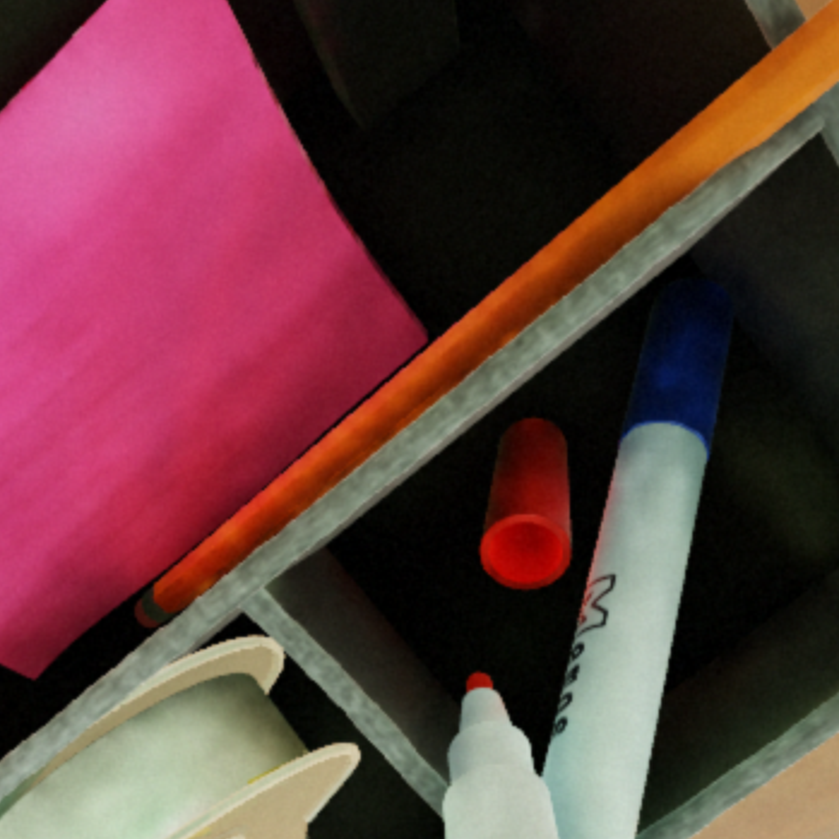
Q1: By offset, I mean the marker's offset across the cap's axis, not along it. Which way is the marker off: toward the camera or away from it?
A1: Away from the camera, 4.4 mm.

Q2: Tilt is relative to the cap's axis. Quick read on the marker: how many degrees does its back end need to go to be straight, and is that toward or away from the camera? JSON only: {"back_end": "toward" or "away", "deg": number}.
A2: {"back_end": "away", "deg": 2}

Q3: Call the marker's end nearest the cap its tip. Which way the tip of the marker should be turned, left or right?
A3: It should be turned to the right.

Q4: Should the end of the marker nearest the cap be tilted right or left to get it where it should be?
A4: right

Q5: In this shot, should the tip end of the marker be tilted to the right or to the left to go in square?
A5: It should be tilted to the right.

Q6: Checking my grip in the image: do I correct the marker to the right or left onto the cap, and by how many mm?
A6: Right, 5.9 mm

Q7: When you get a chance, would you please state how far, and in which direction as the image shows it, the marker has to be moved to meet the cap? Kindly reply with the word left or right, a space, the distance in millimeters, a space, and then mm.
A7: right 5.9 mm
